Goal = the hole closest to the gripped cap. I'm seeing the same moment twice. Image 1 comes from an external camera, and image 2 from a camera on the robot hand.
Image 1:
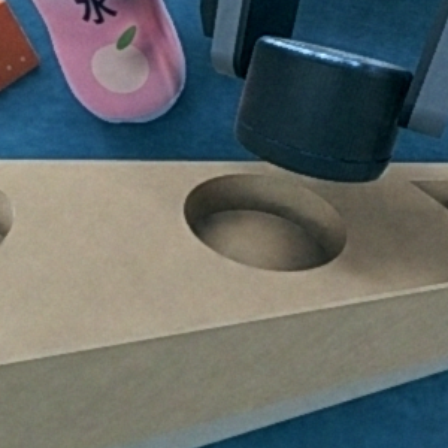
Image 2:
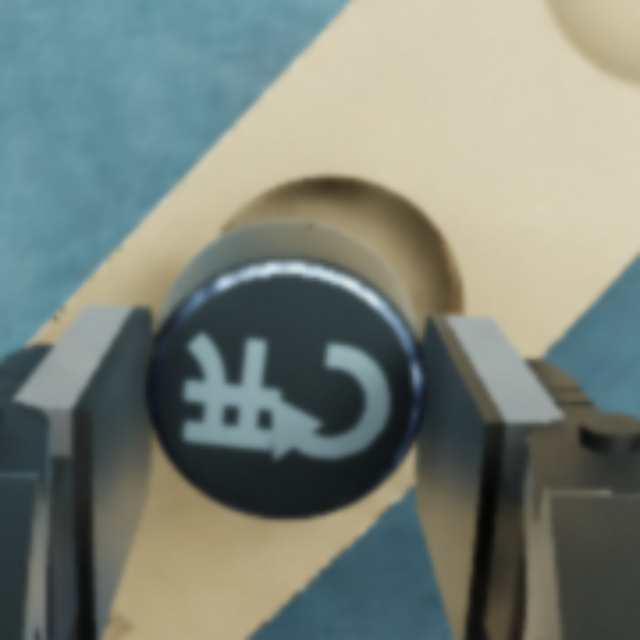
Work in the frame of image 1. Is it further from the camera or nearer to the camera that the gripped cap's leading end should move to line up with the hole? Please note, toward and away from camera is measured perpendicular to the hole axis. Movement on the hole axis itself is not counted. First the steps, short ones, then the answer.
Image 1: leading end at [308, 147], hole at [266, 212]
Image 2: leading end at [287, 345], hole at [329, 311]
Let g be the gap along the axis, d the offset away from image 1's camera, and s the offset to the right in image 1
s ≈ 5.5 mm
In image 1 it looks 14.4 mm out along the axis: 0.85 g + 0.53 d - 0.02 s = 14.4
In image 2 it looks 2.9 mm out along the axis: 0.21 g + 0.97 d + 0.08 s = 2.9
Solving: g = 17.9 mm, d = -1.3 mm
Final answer: Further
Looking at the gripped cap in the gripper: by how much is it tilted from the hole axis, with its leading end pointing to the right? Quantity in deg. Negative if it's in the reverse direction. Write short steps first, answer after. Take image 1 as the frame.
Leading end at [308, 147]
10 mm back along its center line: [321, 99]
If it were straight, that would be at [320, 99]
The difference has a component of 1.2 px to the right
At about 5.29 px/mm, that's 1.2 / 5.29 = 0.2 mm
Its tail end leans asin(0.2 / 10) = 1° that way, so its leading end points to the left
Final answer: -1
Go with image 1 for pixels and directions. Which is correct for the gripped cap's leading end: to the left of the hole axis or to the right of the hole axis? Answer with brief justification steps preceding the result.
Leading end at [308, 147], hole at [266, 212]
Gap along the axis ≈ 18.0 mm
Pushed straight in, it lands at [289, 222]
Its miss has a component of 25.1 px to the right
Scale that way ≈ 4.54 px/mm
Offset = 25.1 / 4.54 = 5.5 mm
Final answer: Right
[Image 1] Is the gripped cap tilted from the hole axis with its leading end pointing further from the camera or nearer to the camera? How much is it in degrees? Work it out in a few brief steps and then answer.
If it were straight, the gripped cap would be seen about 69° from end-on
It's seen about 72° from end-on
Its tail end leans 72 - 69 = 3° further from the camera, so its leading end points nearer to the camera
Final answer: 3° nearer
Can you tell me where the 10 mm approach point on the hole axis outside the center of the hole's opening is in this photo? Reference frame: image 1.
[274, 173]
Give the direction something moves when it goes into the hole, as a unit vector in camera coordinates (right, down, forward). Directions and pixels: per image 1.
[-0.18, 0.92, 0.36]
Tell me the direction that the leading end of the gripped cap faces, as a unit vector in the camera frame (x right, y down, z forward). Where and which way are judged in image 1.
[-0.21, 0.92, 0.32]
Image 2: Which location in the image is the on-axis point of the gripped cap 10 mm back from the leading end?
[287, 371]
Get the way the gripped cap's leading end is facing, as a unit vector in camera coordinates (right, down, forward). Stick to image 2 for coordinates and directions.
[0.04, -0.11, 0.99]
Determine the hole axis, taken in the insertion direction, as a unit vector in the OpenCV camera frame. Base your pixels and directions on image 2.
[0.03, -0.06, 1.00]
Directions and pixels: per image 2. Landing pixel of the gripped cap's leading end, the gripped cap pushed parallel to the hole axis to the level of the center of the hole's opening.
[286, 313]
